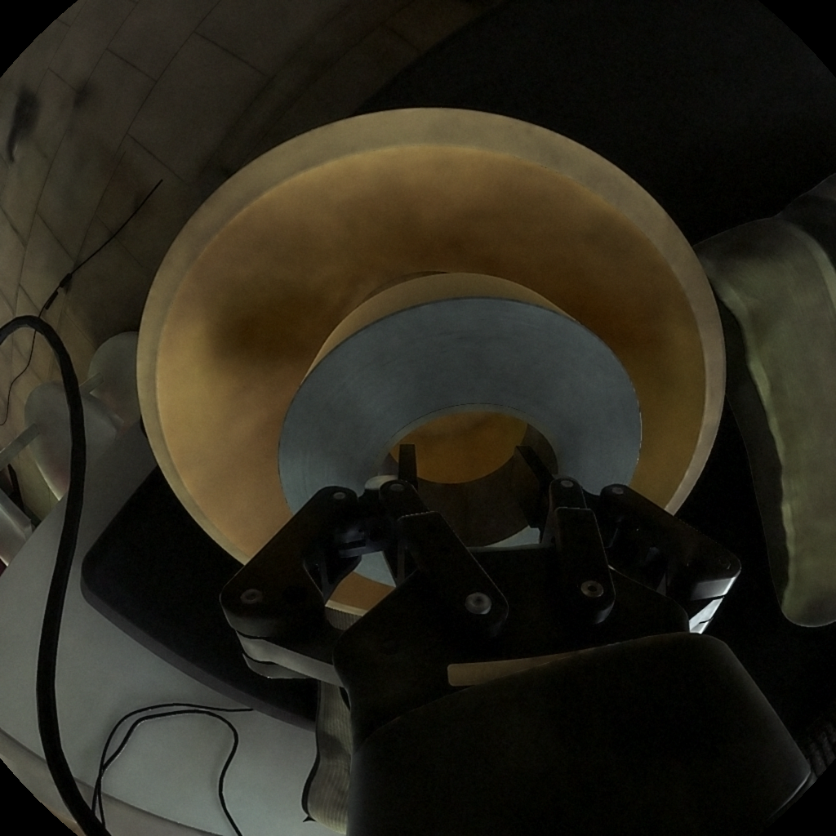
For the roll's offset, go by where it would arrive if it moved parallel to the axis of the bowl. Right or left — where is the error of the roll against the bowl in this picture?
Right
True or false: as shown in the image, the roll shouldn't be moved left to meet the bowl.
False
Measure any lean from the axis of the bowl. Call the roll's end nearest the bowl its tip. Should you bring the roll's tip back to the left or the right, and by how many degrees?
The right, 6°
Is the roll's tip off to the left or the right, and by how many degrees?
The left, 6°
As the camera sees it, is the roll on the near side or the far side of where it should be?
the near side
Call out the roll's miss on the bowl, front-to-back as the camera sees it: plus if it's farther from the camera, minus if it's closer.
-15 mm
